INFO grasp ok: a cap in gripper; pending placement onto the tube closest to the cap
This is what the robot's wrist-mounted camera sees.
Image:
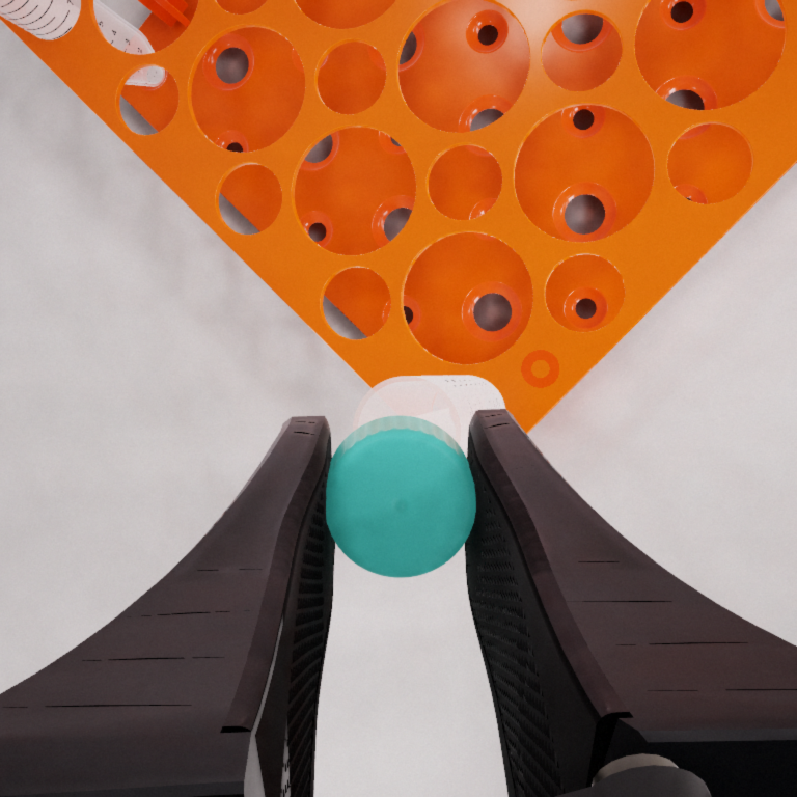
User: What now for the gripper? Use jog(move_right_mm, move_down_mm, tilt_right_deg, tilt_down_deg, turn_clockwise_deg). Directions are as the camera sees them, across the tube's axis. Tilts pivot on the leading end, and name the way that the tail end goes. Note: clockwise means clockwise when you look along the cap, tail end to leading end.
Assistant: jog(-0.4, -7.7, -14, -4, 0)

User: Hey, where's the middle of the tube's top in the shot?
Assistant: (405, 431)

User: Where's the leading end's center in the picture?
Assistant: (399, 487)

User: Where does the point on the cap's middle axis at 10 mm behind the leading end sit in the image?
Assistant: (400, 504)

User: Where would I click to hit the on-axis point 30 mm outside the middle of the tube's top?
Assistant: (348, 452)

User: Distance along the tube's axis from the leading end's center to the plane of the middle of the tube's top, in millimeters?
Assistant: Unclear when looking along the axis: about 2 to 16 mm. A look from the side would settle it.

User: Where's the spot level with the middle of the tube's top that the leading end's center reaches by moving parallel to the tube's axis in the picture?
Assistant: (408, 482)

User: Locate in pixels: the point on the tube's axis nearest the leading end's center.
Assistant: (396, 434)

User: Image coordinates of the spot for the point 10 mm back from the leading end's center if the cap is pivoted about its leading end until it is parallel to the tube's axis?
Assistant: (381, 499)
